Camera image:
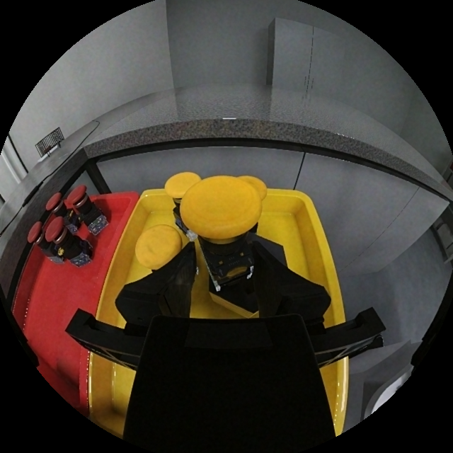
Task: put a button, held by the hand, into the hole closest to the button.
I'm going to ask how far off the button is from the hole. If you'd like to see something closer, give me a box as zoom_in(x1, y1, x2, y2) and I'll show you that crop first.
zoom_in(130, 140, 320, 330)
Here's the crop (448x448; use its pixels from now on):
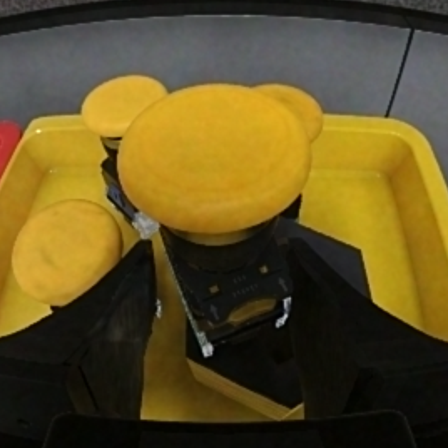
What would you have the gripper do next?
Roll the button 8.7° anticlockwise, as seen from its top. Shift the button 19.2 mm to the right and 4.4 mm further from the camera. Then push it straight in.
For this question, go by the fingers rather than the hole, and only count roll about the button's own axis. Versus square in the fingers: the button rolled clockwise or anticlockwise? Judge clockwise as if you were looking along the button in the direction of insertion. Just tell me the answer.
anticlockwise
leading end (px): [226, 301]
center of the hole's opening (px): [282, 300]
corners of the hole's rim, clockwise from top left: [217, 279], [284, 242], [347, 319], [278, 367]
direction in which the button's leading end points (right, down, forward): [0.03, 0.62, 0.79]
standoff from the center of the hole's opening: 4.0 mm
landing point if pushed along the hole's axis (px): [226, 305]
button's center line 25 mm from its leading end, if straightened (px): [224, 266]
